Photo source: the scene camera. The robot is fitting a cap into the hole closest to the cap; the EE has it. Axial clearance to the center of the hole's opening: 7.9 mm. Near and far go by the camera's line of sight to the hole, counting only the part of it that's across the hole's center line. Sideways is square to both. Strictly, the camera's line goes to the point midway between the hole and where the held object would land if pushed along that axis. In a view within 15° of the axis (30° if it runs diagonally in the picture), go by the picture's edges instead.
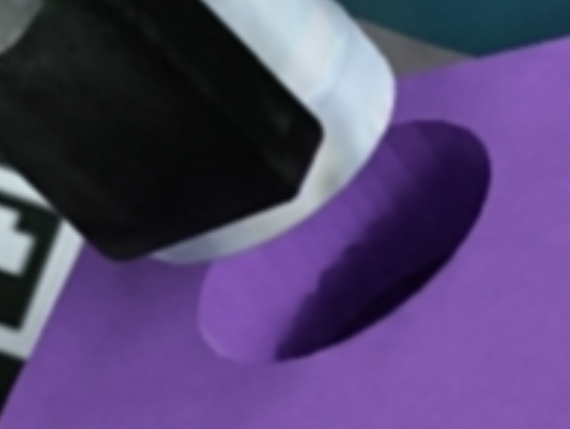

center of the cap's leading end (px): [262, 155]
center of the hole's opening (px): [343, 239]
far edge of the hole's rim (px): [292, 172]
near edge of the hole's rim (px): [396, 310]
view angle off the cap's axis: 59°
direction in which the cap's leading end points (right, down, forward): [0.48, 0.69, 0.53]
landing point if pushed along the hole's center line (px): [313, 223]
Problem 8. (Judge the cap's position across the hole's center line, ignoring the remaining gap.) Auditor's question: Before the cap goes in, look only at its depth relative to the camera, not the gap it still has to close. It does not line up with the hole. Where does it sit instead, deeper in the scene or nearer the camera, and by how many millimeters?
Deeper in the scene, 5 mm
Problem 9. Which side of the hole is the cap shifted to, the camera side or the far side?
The far side, 5 mm.
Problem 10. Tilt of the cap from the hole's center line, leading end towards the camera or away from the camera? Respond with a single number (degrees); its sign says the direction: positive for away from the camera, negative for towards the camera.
+2
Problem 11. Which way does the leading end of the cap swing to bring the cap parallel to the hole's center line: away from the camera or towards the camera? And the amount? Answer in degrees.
towards, 2°
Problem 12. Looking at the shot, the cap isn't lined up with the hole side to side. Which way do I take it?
Right
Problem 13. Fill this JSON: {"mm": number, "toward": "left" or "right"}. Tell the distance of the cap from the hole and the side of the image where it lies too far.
{"mm": 1, "toward": "left"}
